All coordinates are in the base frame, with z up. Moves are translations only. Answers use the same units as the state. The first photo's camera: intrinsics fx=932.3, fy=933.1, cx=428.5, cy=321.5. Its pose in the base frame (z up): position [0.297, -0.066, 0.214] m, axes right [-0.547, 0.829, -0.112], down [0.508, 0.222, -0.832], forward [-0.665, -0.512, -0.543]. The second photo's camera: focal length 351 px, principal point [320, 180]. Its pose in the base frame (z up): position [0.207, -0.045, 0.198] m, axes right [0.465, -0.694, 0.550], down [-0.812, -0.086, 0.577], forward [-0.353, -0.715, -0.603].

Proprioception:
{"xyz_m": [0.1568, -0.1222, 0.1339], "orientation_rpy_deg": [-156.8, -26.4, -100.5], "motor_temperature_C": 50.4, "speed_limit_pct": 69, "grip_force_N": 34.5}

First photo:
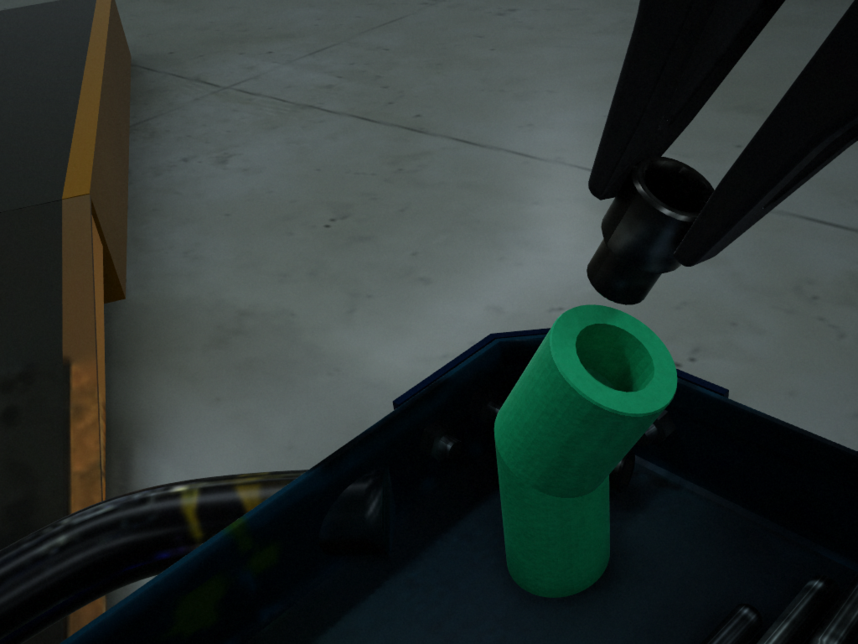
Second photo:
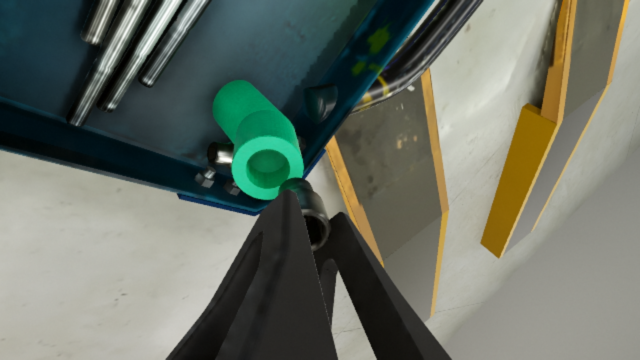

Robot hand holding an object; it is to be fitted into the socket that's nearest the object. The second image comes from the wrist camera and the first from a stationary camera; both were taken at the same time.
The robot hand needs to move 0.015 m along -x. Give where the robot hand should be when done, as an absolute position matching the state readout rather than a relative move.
[0.1418, -0.1222, 0.1339]
